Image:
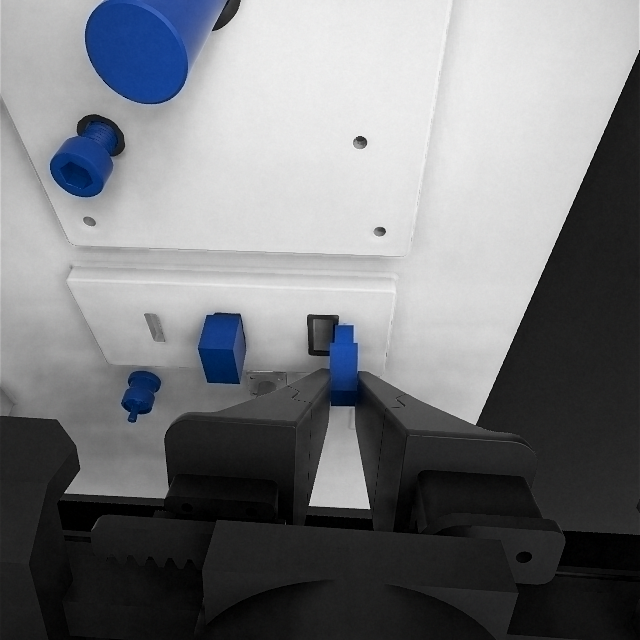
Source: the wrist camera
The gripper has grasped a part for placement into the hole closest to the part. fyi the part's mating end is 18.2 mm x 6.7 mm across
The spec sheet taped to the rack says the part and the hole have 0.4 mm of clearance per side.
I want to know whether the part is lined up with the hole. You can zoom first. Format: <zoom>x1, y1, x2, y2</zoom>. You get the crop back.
<zoom>280, 300, 420, 440</zoom>
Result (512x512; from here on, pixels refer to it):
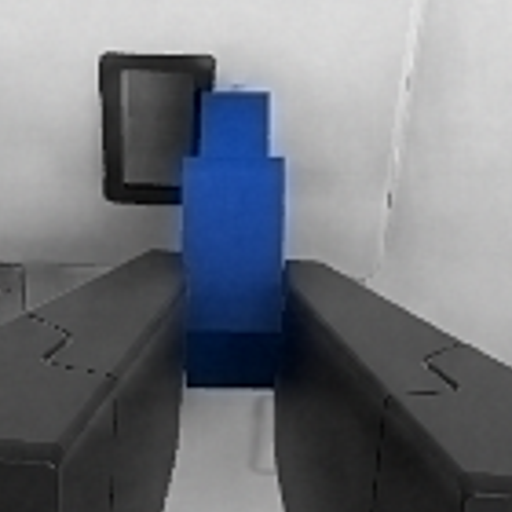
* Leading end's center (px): [237, 151]
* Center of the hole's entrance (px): [156, 133]
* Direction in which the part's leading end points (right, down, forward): [0.05, -0.73, 0.68]
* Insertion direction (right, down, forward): [0.05, -0.75, 0.66]
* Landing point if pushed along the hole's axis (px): [238, 134]
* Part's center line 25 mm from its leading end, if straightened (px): [232, 357]
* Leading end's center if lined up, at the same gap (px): [155, 150]
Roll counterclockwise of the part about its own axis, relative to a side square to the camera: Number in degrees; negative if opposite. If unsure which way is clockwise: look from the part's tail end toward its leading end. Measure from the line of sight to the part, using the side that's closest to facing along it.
2.4
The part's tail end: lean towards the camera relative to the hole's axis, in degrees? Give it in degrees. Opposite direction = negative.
1.2
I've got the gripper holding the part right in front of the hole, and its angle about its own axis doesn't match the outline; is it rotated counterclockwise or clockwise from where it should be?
It's rotated 3.6° counterclockwise from where it should be.
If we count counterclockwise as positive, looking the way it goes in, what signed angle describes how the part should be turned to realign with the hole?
-3.6°
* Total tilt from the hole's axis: 1.2 deg
